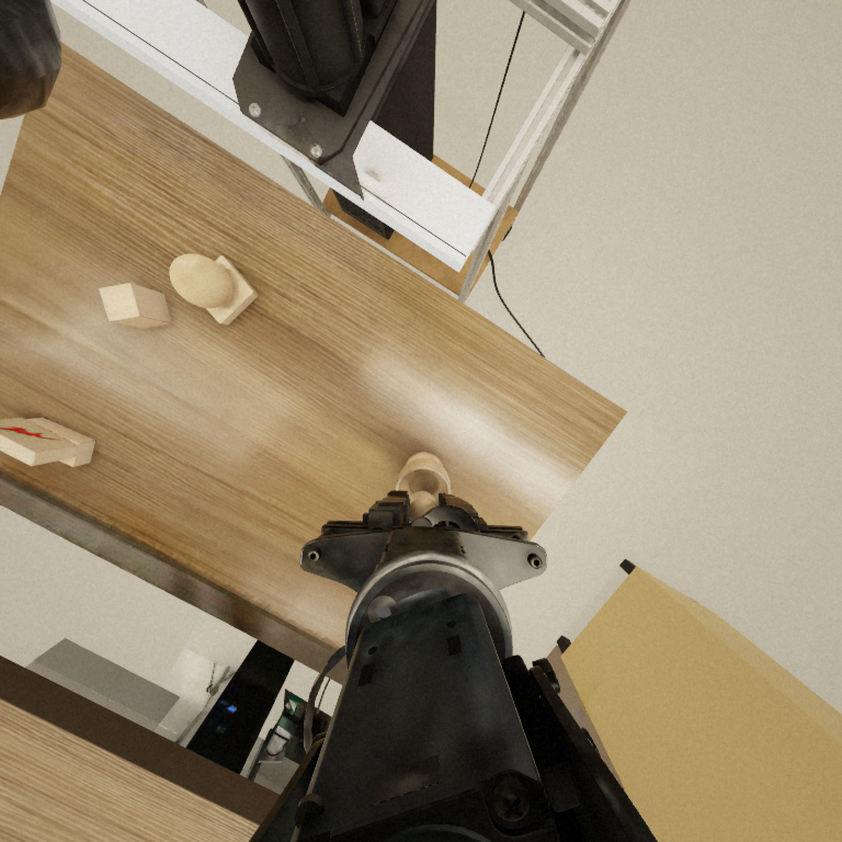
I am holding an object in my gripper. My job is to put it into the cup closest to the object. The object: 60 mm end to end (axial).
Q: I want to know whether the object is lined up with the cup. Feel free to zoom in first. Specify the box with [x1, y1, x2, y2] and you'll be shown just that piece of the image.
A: [330, 420, 510, 600]
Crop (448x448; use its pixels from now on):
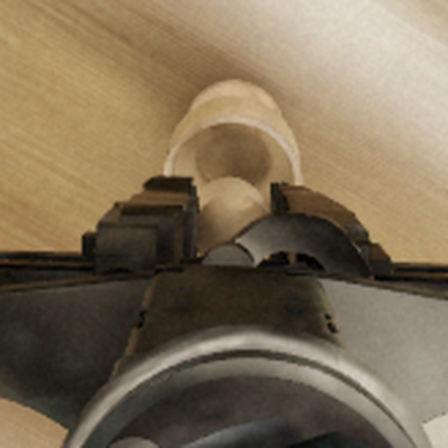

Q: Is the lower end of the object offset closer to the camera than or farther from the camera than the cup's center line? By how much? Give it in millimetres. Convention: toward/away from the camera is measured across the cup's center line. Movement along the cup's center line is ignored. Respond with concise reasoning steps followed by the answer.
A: Leading end at (229, 215), cup at (232, 181)
Gap along the axis ≈ 7.0 mm
Pushed straight in, it lands at (229, 206)
Its miss has a component of 24.3 px farther from the camera
Scale that way ≈ 2.75 px/mm
Offset = 24.3 / 2.75 = 8.8 mm
So: 8.8 mm farther

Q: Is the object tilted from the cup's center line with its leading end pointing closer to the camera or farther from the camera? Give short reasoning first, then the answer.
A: Leading end at (229, 215)
50 mm back along its center line: (233, 232)
If it were straight, that would be at (224, 310)
The difference has a component of 69.8 px closer to the camera
At about 3.62 px/mm, that's 69.8 / 3.62 = 19.3 mm
Its rear end leans asin(19.3 / 50) = 23° that way, so its leading end points farther from the camera
So: farther

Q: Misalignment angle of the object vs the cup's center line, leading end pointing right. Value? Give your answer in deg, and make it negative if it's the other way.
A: -2
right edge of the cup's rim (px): (294, 185)
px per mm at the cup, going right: 2.9
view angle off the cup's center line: 24°
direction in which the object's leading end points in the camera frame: [-0.02, 0.24, 0.97]
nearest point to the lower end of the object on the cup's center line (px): (232, 190)
